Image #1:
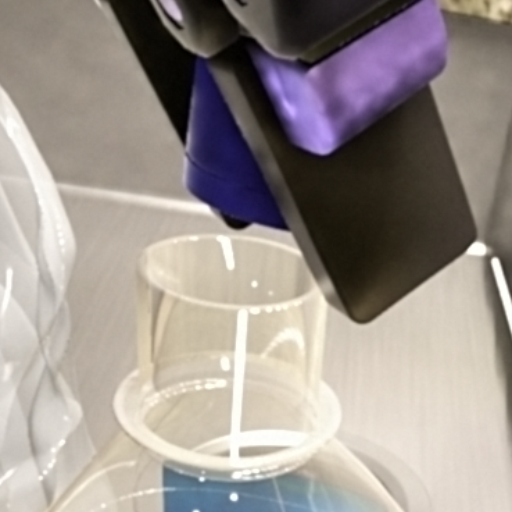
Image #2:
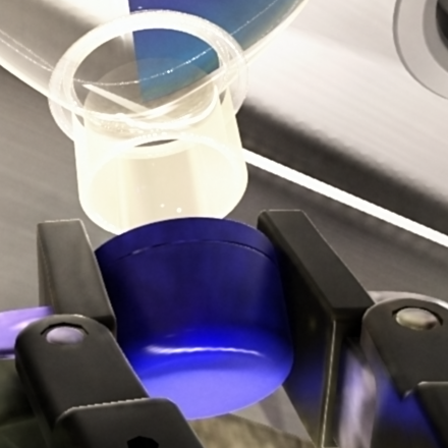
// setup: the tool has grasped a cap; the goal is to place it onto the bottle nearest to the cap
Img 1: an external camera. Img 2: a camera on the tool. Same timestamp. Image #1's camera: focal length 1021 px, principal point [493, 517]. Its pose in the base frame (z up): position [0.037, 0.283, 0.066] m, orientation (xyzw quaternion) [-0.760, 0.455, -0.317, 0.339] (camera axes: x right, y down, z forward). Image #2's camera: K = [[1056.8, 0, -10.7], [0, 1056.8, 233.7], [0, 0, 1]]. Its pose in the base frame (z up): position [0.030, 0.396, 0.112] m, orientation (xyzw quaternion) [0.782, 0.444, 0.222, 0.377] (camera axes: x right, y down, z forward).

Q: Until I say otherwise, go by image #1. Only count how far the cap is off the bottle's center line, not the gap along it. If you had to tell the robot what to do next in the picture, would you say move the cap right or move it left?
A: I'd say move it left.

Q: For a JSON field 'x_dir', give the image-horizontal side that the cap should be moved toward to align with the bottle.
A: left

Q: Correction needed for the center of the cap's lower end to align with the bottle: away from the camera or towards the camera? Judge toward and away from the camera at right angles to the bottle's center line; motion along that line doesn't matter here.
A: Towards

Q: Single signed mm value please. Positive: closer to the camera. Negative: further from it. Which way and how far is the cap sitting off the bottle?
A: -6.8

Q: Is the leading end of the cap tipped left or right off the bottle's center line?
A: Left

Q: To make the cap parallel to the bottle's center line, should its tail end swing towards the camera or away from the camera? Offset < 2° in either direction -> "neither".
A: Towards

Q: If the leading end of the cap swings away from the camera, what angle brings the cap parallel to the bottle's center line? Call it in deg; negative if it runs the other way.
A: 4

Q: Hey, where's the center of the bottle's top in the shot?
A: [234, 270]

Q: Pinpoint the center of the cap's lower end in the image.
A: [296, 202]

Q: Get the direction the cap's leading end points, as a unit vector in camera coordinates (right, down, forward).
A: [-0.23, 0.84, 0.49]

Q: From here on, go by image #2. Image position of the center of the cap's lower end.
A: [176, 269]

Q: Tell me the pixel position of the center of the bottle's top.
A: [162, 188]

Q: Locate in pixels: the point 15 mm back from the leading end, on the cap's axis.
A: [190, 357]

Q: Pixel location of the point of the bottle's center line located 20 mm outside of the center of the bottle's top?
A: [178, 296]

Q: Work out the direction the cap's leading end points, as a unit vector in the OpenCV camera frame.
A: [-0.05, -0.84, 0.54]

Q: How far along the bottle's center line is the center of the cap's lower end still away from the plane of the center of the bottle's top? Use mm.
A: 7.9 mm

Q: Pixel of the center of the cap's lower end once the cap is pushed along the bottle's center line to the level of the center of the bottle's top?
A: [169, 229]

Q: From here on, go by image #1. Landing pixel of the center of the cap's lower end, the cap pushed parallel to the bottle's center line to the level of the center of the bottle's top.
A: [292, 257]

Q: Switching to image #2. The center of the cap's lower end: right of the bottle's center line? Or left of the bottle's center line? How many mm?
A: Right, 0.2 mm

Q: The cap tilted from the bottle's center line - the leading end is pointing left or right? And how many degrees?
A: Left, 1°
